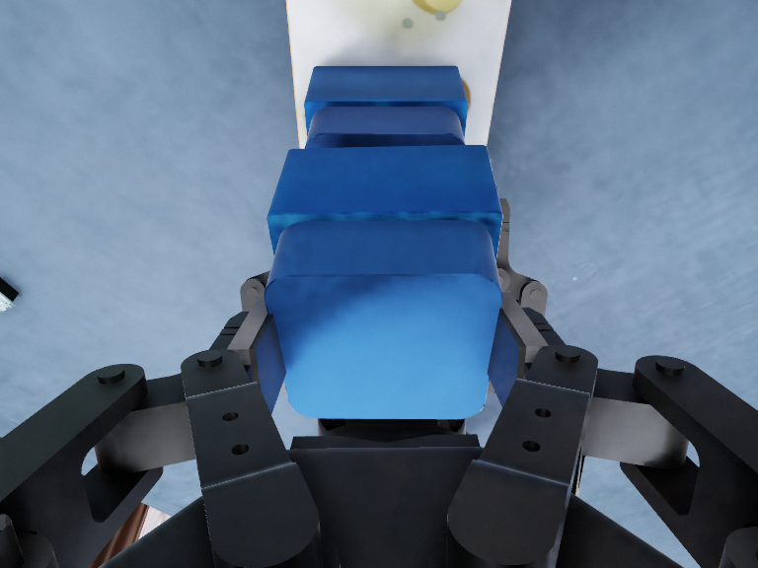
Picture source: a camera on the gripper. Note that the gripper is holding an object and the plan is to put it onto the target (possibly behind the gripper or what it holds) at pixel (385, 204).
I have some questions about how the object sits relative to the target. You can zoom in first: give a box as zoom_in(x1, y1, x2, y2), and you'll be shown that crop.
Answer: zoom_in(160, 0, 610, 450)
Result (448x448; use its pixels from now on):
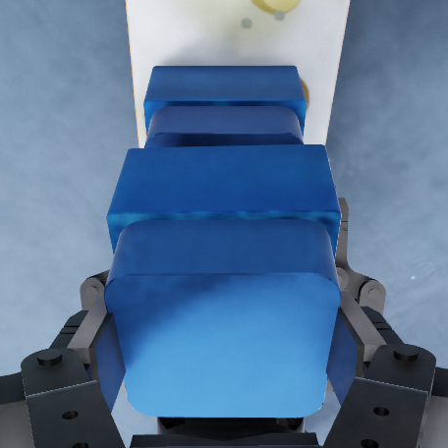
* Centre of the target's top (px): [224, 203]
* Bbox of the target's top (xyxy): [140, 132, 308, 262]
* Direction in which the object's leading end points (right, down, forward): [0.03, -0.67, 0.74]
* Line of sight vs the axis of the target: 33 degrees
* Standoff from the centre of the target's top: 0.021 m
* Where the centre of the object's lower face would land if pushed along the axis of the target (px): [227, 196]
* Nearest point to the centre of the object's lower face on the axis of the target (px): [224, 234]
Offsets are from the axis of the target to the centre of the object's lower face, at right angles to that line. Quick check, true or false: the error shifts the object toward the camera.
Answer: True
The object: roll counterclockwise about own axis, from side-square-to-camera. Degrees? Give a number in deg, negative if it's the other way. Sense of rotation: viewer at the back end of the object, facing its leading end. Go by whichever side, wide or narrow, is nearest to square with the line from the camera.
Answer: 3
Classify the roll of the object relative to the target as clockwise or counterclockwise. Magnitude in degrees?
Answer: 1 degree counterclockwise
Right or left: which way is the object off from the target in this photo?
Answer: It's off to the right.
